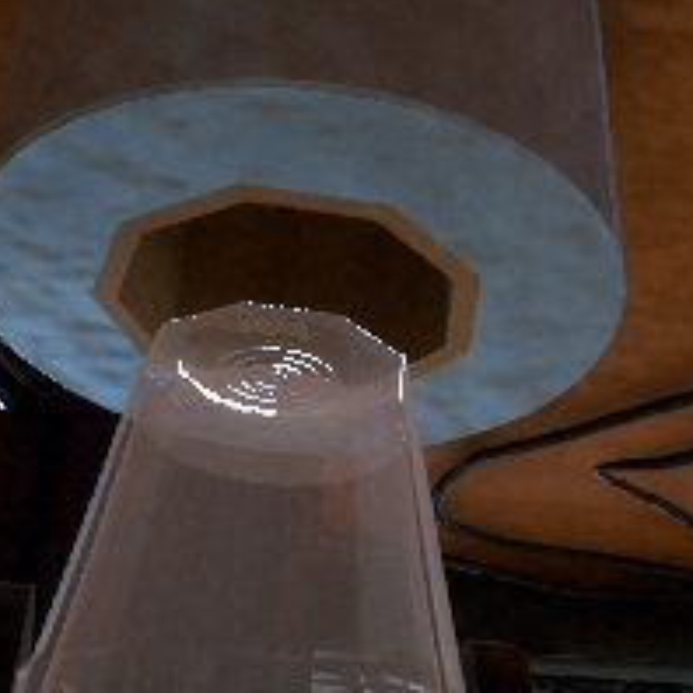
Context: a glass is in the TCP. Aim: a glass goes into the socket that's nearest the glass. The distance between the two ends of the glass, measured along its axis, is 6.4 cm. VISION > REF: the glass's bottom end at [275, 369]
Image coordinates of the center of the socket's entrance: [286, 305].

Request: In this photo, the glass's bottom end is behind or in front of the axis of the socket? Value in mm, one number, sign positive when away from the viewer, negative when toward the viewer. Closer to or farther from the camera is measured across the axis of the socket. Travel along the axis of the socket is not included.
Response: -11.8

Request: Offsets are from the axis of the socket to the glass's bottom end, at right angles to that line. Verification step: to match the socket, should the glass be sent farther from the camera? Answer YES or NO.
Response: YES

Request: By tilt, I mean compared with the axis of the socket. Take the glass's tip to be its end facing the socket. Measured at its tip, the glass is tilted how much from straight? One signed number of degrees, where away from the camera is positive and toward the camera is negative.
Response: -2°
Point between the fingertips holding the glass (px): [238, 638]
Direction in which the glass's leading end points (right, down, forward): [0.09, -0.81, 0.58]

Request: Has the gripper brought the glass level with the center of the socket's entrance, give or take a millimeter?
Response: No
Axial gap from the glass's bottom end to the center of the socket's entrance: 17.0 mm
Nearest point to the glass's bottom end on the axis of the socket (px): [275, 414]
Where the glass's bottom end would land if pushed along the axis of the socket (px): [286, 257]
